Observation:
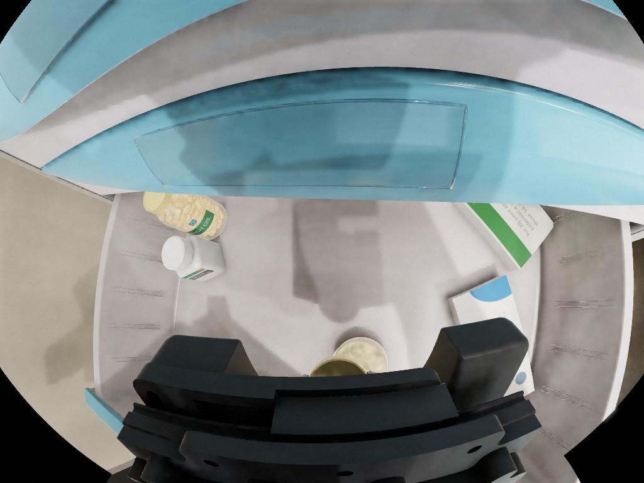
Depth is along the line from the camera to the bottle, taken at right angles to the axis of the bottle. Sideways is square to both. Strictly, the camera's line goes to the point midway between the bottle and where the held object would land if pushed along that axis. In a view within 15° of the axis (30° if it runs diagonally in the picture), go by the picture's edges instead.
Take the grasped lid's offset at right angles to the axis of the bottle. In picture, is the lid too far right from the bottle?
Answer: No

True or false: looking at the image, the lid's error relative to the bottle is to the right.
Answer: False

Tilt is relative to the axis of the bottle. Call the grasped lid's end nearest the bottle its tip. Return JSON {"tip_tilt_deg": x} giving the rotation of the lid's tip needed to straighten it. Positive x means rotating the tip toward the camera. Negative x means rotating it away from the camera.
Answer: {"tip_tilt_deg": 6}

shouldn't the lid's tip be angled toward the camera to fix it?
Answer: yes

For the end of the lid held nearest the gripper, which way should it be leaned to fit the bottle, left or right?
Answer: left
